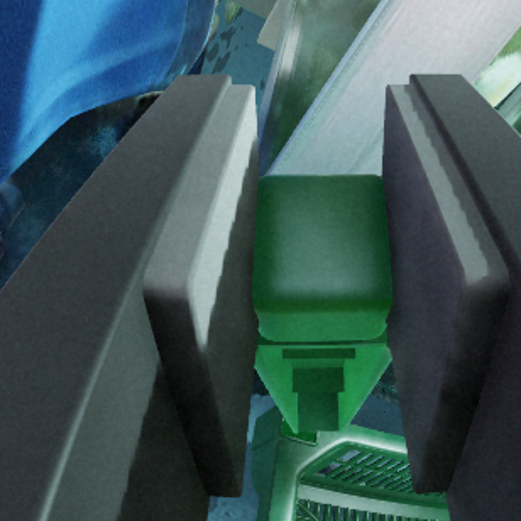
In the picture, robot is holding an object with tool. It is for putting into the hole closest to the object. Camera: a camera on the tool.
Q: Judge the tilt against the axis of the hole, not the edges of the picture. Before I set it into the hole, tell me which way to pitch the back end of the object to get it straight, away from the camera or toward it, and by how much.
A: Away from the camera by 30°
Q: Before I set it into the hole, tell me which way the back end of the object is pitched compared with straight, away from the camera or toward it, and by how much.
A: Toward the camera by 30°
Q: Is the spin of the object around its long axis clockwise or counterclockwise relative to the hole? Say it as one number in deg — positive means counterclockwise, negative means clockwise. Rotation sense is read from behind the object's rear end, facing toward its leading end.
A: 11
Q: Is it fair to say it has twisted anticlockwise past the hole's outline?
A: Yes
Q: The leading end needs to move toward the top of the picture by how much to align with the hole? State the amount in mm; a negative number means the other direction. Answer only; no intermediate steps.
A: 1.1
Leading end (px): (318, 414)
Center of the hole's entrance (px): (300, 422)
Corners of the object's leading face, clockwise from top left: (299, 397), (335, 396), (336, 431), (300, 431)
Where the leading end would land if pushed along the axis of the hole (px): (300, 424)
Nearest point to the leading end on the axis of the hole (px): (318, 411)
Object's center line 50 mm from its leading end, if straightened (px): (377, 376)
